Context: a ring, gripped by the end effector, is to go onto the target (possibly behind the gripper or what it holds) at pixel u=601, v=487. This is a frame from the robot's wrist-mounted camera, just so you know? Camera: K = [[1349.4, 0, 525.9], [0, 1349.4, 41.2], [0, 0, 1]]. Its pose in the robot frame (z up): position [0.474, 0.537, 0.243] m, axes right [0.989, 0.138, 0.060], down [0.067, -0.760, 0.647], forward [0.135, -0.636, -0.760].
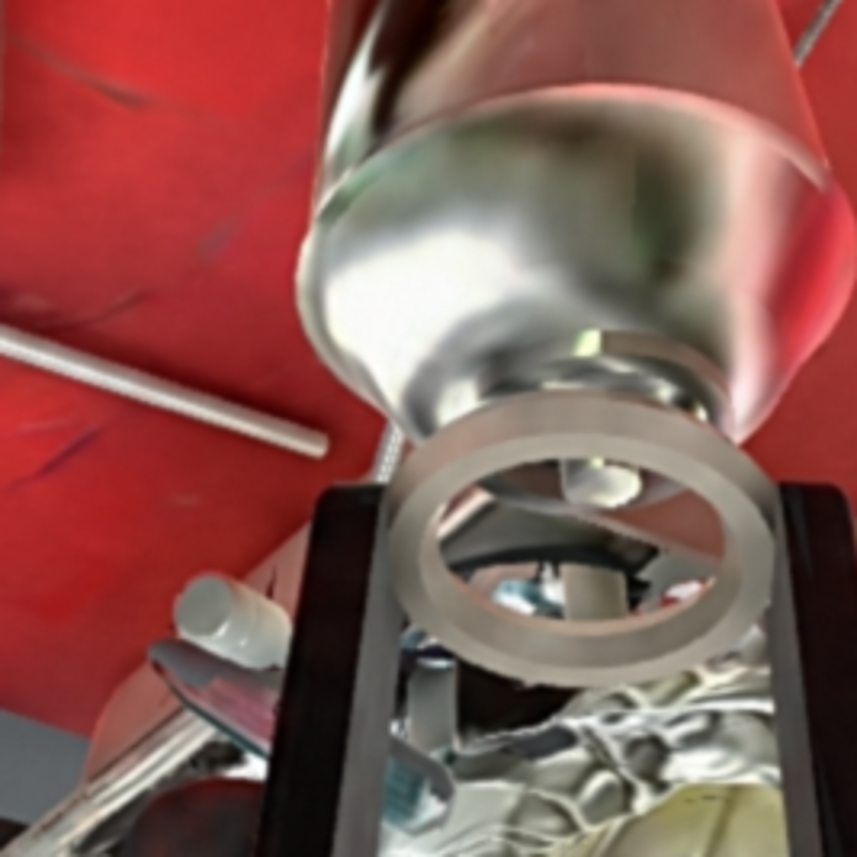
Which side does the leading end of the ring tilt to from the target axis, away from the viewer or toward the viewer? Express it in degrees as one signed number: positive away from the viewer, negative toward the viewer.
9
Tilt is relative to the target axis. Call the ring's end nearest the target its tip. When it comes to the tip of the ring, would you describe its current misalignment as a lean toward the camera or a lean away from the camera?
Away
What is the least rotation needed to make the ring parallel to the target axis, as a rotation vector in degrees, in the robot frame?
[8, 7, 0]
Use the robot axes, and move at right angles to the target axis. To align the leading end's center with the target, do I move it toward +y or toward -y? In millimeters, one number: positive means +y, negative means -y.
0.7
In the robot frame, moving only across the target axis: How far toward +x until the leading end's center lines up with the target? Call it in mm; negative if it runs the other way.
2.4
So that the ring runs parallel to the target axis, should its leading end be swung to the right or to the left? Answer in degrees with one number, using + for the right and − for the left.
-5
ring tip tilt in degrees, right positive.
5
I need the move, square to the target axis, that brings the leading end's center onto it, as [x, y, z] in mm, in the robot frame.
[2.4, 0.7, 0.0]
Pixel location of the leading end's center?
[581, 523]
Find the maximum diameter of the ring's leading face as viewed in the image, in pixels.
394 px
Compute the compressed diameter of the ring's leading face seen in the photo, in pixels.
262 px
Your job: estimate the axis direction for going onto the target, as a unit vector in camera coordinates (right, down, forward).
[-0.06, -0.65, 0.76]
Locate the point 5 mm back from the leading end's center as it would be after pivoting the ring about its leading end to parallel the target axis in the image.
[585, 569]
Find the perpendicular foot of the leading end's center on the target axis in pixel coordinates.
[605, 519]
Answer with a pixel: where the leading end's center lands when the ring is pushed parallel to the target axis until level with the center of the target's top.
[577, 491]
